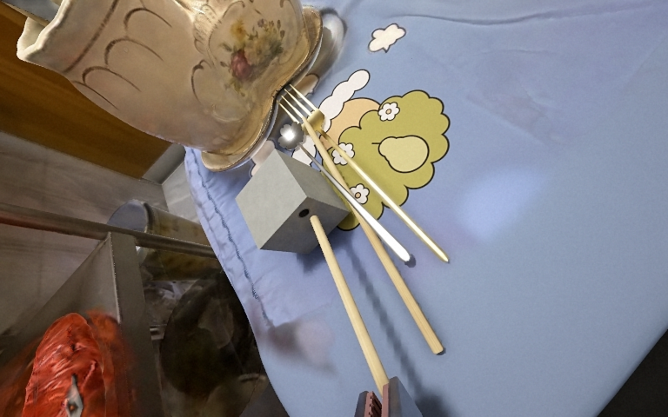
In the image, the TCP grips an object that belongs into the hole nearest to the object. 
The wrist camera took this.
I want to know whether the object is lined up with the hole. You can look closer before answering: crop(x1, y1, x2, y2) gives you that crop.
crop(270, 180, 370, 280)
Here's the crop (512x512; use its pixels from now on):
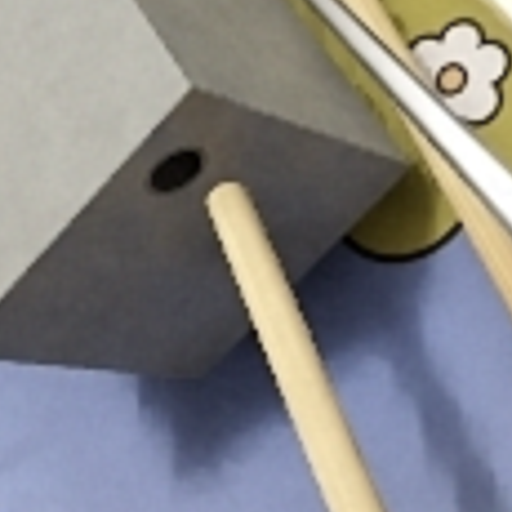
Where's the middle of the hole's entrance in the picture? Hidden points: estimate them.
(176, 171)
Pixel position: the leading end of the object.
(224, 191)
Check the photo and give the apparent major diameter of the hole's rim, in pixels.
58 px
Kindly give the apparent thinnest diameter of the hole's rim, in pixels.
32 px
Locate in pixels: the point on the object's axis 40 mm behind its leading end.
(340, 470)
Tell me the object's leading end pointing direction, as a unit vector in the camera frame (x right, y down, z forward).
[-0.37, -0.76, 0.53]
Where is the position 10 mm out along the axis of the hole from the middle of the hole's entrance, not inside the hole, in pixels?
(212, 229)
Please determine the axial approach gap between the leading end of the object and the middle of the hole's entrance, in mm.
3.0 mm
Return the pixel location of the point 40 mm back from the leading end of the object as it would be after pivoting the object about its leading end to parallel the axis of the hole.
(388, 445)
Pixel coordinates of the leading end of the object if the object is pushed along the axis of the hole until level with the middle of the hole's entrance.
(213, 174)
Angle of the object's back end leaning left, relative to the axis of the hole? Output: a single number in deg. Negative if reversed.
9
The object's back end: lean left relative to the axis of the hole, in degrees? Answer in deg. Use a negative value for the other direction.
9
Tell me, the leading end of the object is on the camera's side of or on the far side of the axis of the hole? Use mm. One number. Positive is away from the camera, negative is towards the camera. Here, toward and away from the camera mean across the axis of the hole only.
5.3
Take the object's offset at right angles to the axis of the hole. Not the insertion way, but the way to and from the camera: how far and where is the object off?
5.3 mm too far from the camera
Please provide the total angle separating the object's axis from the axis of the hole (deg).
9°
